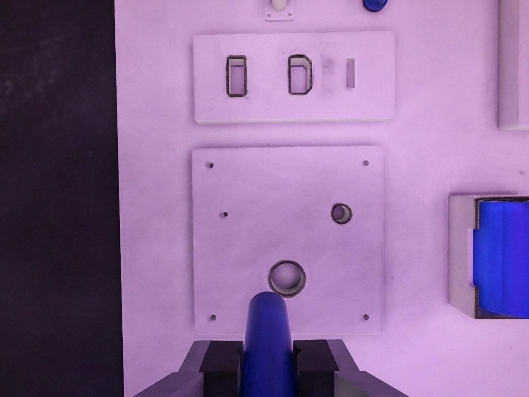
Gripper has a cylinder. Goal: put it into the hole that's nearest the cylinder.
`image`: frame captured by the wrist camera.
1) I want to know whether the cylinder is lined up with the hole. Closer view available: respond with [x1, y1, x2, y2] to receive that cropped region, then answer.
[190, 187, 400, 397]
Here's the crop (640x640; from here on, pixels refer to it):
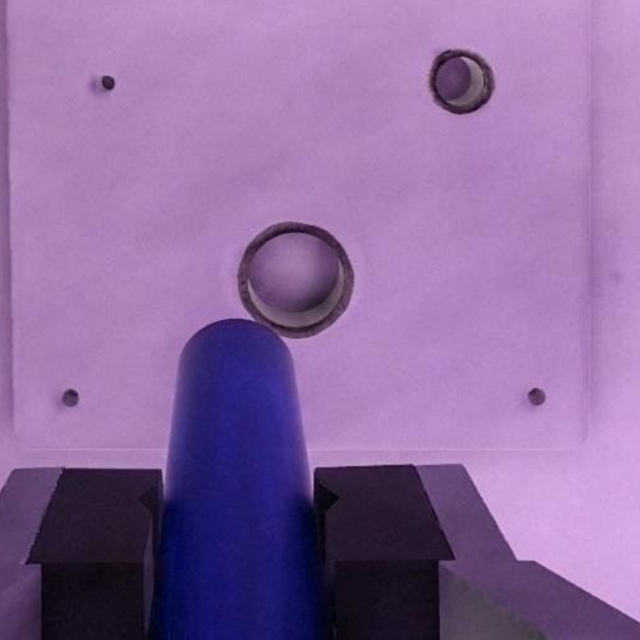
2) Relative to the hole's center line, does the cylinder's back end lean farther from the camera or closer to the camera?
farther
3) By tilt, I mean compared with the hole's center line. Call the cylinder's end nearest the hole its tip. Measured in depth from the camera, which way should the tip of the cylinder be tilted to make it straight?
Away from the camera
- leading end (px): (236, 371)
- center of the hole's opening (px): (295, 280)
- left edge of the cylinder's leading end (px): (177, 376)
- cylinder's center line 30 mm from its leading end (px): (238, 542)
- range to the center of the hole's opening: 16.1 cm
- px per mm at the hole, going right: 5.2
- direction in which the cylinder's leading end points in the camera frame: [0.01, -0.15, 0.99]
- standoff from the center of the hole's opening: 44.8 mm
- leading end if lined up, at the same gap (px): (318, 389)
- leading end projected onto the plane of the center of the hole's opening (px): (237, 267)
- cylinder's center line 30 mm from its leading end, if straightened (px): (234, 507)
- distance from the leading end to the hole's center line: 11.5 mm
